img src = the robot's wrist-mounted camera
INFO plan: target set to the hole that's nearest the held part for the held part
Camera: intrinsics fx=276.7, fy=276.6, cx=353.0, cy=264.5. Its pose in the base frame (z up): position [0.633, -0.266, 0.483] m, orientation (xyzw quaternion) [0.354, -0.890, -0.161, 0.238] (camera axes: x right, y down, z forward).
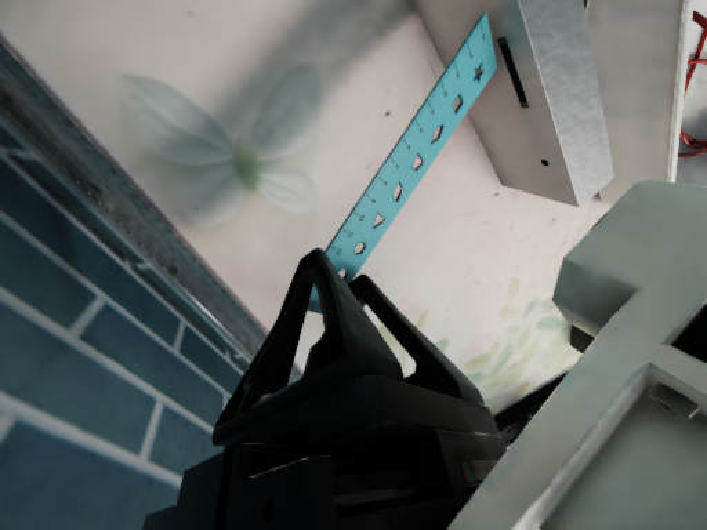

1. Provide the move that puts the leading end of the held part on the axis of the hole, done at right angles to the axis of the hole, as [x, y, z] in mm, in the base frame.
[-20.8, 0.0, 2.1]

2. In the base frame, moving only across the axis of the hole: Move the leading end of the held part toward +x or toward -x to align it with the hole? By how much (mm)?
20.8 mm -x

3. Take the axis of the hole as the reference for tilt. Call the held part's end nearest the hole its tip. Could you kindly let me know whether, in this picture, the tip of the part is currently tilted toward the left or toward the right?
The tip is tilted toward the left.

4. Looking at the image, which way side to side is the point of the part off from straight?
Left

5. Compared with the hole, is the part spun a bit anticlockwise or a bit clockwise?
clockwise

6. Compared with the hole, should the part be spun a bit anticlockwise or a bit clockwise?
anticlockwise

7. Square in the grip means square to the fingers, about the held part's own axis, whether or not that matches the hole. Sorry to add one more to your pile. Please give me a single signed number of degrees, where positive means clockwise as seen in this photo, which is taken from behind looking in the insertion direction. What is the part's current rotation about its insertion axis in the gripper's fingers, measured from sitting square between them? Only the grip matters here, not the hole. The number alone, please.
14

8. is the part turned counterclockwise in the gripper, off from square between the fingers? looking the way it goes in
no

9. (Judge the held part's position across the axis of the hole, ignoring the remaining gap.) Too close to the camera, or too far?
Too close.

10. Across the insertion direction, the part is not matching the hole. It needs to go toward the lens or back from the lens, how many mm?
Back from the lens, 6.9 mm.

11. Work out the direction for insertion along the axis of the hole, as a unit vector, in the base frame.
[0.00, -1.00, 0.00]

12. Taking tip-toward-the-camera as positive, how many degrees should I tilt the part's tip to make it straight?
4 degrees

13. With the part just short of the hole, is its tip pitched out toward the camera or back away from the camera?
Back away from the camera

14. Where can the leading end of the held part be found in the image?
x=491, y=41

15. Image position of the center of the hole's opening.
x=514, y=75

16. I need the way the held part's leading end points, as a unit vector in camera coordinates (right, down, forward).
[0.56, -0.83, -0.08]

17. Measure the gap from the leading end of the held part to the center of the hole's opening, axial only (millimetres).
3.4

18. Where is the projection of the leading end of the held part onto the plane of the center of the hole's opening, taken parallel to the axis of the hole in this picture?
x=496, y=36

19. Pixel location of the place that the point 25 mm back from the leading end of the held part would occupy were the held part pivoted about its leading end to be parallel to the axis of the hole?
x=452, y=81
